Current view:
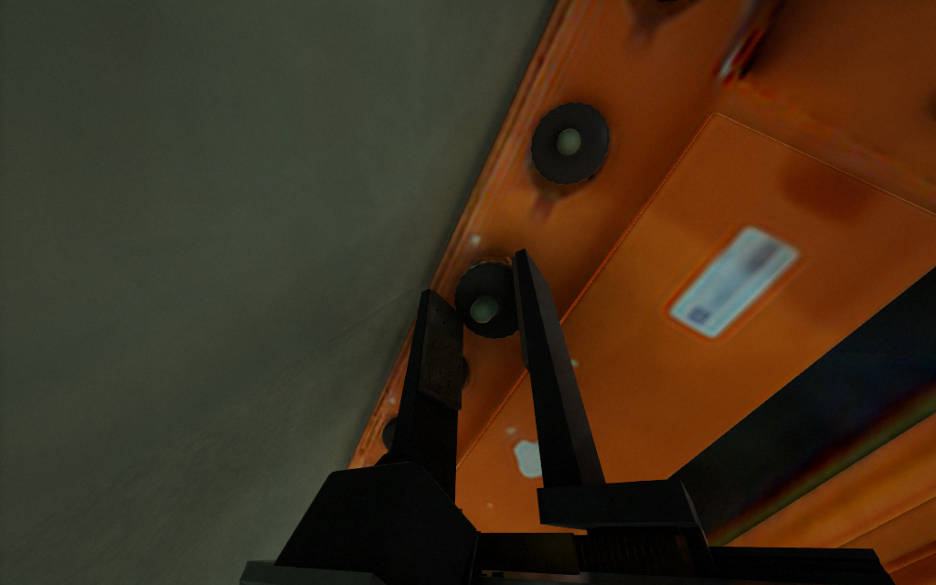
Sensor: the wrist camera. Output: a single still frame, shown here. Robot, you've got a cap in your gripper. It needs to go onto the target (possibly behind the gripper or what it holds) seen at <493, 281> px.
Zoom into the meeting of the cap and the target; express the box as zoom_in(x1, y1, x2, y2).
zoom_in(430, 220, 570, 360)
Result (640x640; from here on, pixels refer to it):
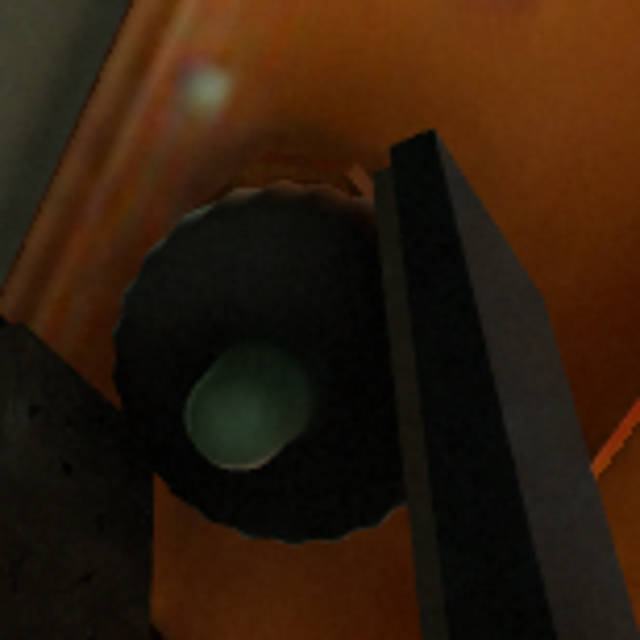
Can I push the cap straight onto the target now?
Not yet. Tilt the cap's rear end 2° right and 3° down in the image, pivoting on its leading end. Move the cap 9.0 mm left and 2.4 mm down in the image. Then guide it straight on.
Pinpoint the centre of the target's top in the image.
(289, 278)
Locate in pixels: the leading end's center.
(300, 353)
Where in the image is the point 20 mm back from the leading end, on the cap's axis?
(241, 413)
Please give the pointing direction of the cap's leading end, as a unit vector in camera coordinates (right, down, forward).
[0.35, -0.25, 0.90]
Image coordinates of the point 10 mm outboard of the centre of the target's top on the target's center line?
(269, 301)
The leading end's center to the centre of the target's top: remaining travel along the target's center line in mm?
33.2 mm
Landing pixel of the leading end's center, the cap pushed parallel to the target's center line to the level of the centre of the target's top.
(360, 266)
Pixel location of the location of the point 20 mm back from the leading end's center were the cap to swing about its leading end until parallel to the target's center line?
(249, 426)
